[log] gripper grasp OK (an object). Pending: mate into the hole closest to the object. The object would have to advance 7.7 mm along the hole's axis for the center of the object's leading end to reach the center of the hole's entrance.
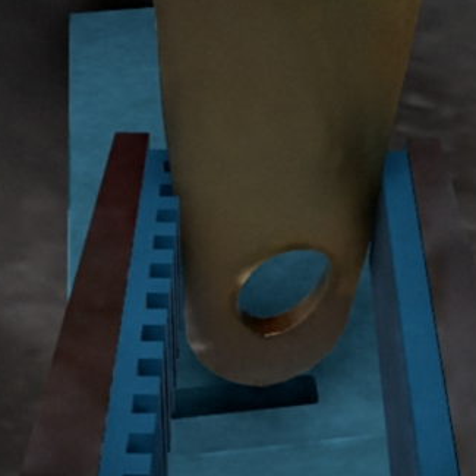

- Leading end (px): (263, 377)
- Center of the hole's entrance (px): (237, 397)
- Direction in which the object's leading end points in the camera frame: [-0.04, 0.74, 0.67]
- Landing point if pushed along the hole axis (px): (263, 413)

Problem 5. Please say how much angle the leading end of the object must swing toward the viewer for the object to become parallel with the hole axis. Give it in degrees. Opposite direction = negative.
0

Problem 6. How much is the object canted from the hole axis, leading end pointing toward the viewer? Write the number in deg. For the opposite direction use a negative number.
0

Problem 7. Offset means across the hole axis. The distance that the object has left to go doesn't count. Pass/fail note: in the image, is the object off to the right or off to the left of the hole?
Off to the right

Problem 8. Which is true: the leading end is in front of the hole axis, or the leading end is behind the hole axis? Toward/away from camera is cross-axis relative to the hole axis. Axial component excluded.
In front

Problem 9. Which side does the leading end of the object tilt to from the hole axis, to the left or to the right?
Left

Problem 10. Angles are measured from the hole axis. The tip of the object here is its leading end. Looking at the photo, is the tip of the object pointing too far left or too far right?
It's pointing too far left.
